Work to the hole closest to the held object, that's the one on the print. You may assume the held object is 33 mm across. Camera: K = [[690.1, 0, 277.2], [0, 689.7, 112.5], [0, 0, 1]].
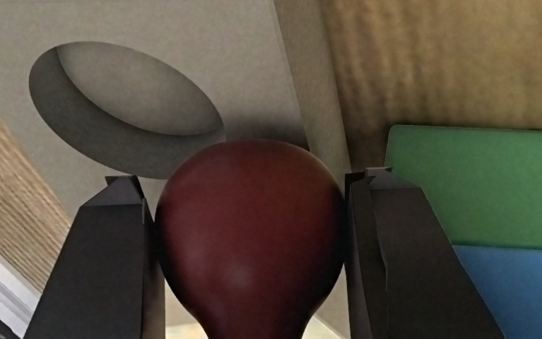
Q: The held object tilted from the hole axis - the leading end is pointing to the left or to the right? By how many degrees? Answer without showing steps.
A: 16° left

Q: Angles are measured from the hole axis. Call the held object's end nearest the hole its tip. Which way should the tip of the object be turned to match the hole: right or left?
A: Right
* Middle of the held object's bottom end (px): (250, 184)
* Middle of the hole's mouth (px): (127, 117)
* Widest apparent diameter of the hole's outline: 209 px
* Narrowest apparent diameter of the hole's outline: 119 px
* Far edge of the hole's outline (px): (114, 169)
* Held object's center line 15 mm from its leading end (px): (253, 260)
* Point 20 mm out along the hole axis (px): (85, 204)
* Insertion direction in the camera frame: [0.22, -0.74, 0.64]
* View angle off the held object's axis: 57°
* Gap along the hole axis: 8 mm
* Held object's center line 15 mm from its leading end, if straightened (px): (228, 257)
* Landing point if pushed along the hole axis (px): (261, 148)
